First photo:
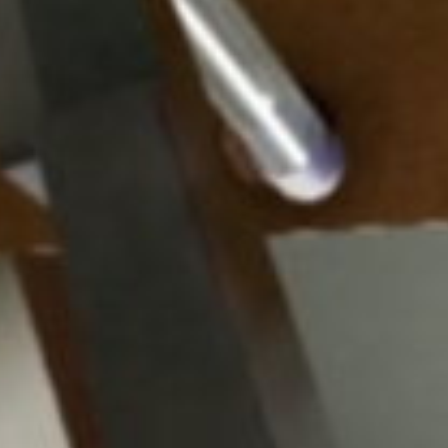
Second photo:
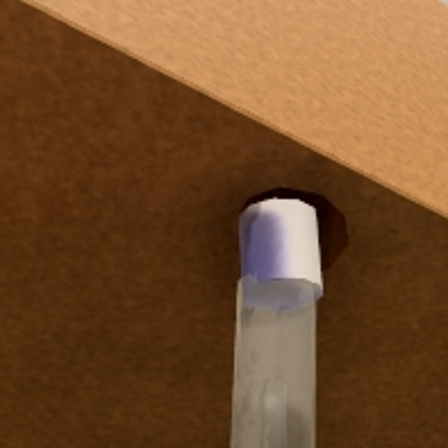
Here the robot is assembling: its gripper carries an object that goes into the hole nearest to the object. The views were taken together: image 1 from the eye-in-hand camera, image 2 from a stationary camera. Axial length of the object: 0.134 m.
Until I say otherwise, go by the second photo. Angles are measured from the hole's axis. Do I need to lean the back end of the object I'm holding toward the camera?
Yes.
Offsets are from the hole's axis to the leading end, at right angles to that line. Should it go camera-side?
No.
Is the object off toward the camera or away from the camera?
toward the camera
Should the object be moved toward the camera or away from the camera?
away from the camera
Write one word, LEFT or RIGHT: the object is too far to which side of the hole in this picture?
LEFT
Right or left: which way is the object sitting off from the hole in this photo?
left
